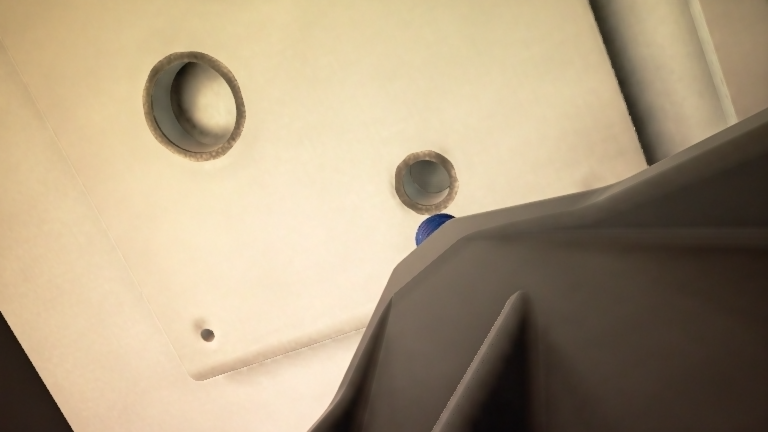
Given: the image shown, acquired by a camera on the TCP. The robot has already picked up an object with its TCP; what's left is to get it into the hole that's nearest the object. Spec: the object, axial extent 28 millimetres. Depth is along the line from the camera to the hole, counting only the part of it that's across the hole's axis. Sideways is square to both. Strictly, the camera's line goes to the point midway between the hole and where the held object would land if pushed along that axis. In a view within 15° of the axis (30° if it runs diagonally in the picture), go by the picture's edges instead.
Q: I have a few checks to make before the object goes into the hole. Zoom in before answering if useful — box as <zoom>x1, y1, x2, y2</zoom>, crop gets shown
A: <zoom>350, 110, 560, 320</zoom>
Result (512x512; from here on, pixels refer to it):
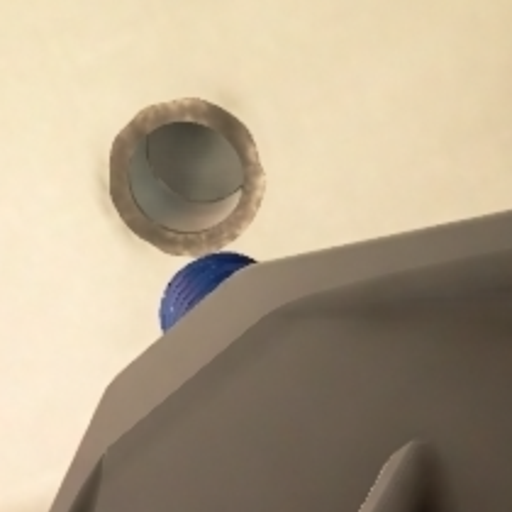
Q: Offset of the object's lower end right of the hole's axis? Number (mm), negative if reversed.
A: 6
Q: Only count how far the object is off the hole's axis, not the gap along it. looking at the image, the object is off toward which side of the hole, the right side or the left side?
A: the right side
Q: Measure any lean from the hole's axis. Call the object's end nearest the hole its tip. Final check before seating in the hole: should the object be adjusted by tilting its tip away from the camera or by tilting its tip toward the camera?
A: It should be adjusted by tilting its tip 9° toward the camera.
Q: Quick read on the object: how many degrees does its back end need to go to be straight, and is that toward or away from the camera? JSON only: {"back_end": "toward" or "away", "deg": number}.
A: {"back_end": "away", "deg": 9}
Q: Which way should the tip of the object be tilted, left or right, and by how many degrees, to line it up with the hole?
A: Right, 17 degrees
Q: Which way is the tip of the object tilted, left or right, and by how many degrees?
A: Left, 17 degrees
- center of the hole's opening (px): (185, 178)
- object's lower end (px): (219, 307)
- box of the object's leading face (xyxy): [157, 248, 279, 366]
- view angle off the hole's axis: 18 deg
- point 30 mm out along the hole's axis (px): (118, 308)
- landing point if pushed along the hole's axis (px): (259, 193)
